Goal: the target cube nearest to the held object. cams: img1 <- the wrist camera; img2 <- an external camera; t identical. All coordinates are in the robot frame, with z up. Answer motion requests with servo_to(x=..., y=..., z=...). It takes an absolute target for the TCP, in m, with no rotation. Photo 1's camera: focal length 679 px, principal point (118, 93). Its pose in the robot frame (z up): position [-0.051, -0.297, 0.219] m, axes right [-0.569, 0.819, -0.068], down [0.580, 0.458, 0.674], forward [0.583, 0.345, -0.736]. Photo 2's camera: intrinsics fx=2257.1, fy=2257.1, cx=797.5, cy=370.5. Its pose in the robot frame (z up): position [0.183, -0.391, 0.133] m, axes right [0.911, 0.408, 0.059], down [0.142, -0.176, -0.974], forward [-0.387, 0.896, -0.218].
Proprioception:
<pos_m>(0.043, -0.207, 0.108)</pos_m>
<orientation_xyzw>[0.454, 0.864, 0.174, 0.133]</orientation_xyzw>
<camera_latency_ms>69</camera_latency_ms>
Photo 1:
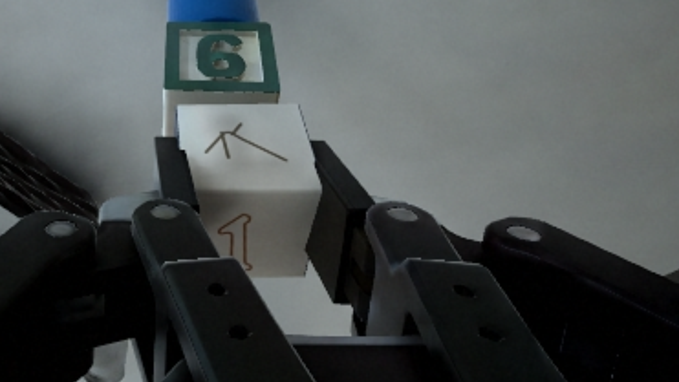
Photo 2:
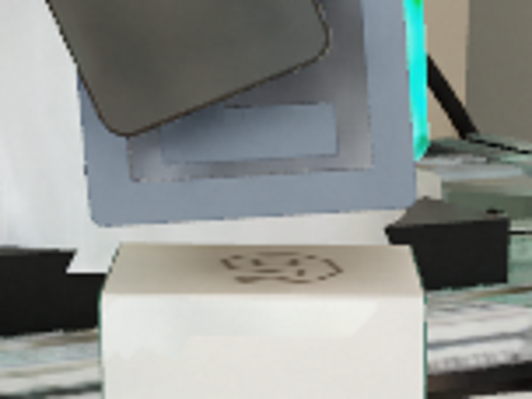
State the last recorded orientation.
[0.454, 0.864, 0.174, 0.133]

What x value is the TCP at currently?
0.043 m

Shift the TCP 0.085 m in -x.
servo_to(x=-0.042, y=-0.207, z=0.108)
